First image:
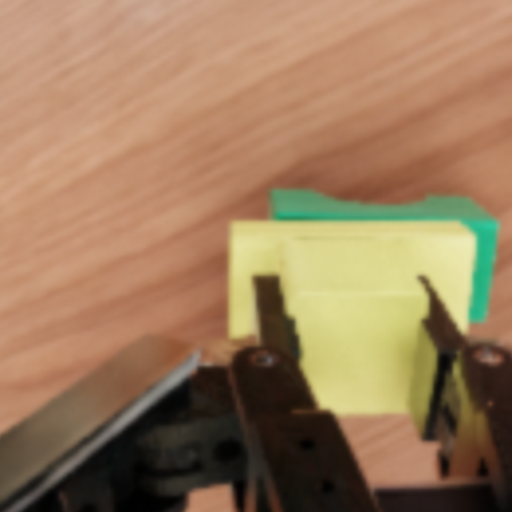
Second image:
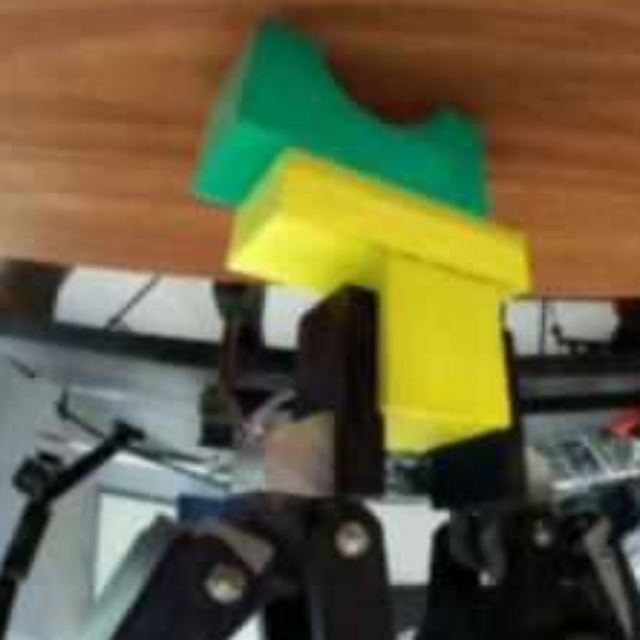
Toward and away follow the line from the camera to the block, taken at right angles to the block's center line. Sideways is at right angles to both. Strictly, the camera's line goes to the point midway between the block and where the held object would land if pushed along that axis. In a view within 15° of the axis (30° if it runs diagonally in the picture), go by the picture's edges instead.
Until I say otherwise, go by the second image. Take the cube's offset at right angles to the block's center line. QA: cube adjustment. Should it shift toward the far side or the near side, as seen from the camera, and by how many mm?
Near side, 3.1 mm
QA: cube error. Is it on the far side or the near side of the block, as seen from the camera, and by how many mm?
Far side, 3.1 mm
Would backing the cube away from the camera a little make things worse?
Yes
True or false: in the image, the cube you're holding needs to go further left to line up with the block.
True
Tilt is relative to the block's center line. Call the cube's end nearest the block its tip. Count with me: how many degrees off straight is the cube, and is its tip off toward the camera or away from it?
5 degrees, away from the camera.
